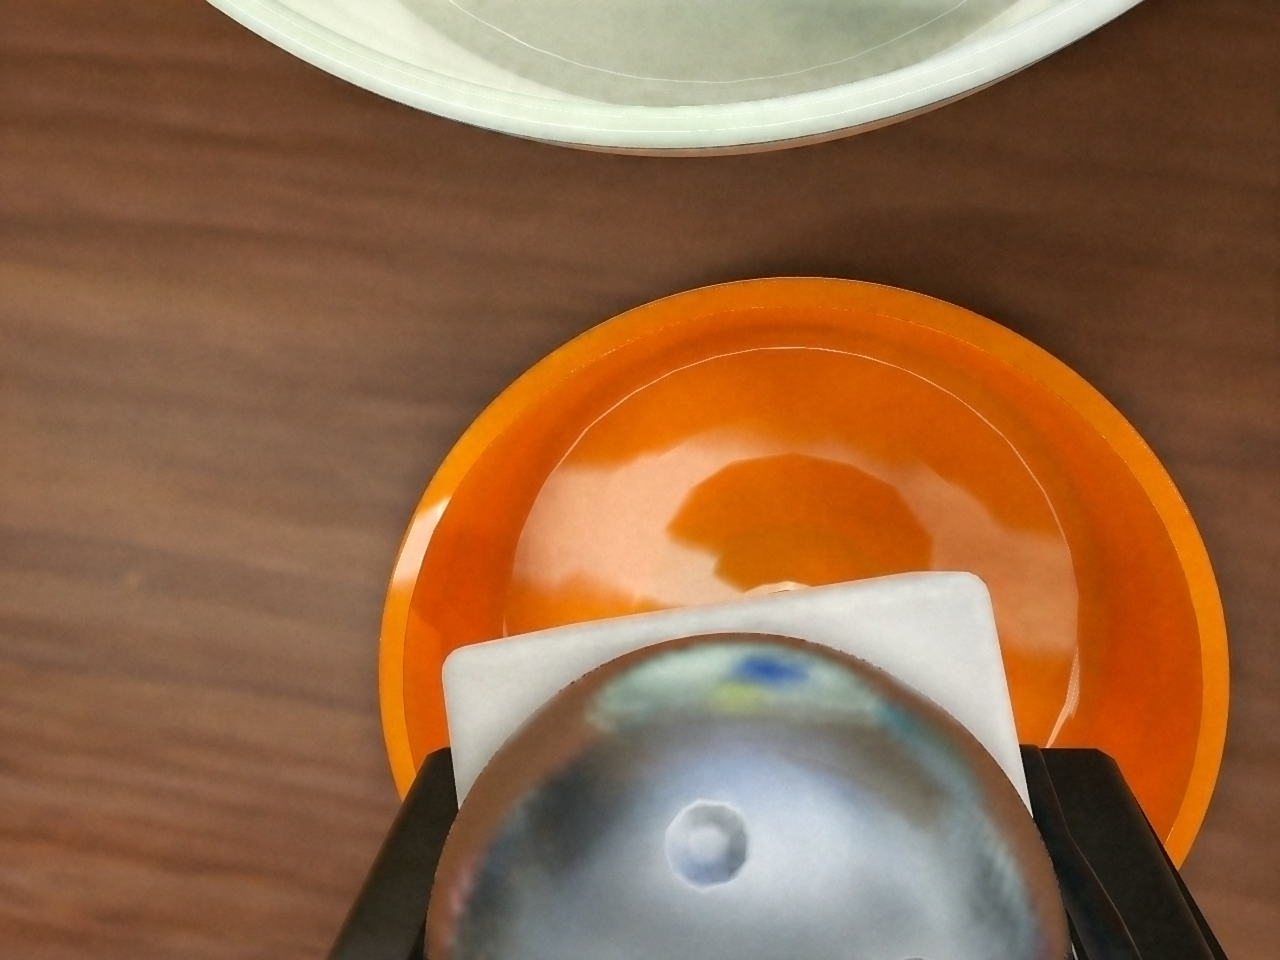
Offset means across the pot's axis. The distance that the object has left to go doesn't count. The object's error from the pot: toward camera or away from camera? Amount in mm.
Away from camera, 0.7 mm.

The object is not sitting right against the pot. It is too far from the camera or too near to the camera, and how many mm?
Too far from the camera, by 0.7 mm.

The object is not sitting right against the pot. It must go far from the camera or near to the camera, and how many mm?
Near to the camera, by 0.7 mm.

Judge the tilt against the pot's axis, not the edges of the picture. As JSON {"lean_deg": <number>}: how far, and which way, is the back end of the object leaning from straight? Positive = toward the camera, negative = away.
{"lean_deg": 19}

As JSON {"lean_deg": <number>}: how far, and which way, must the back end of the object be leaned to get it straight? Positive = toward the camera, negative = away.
{"lean_deg": -19}

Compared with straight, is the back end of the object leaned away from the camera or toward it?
Toward the camera

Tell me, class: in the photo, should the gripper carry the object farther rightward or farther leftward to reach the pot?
It should carry it farther rightward.

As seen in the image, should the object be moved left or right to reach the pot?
Right

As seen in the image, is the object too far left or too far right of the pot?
Too far left
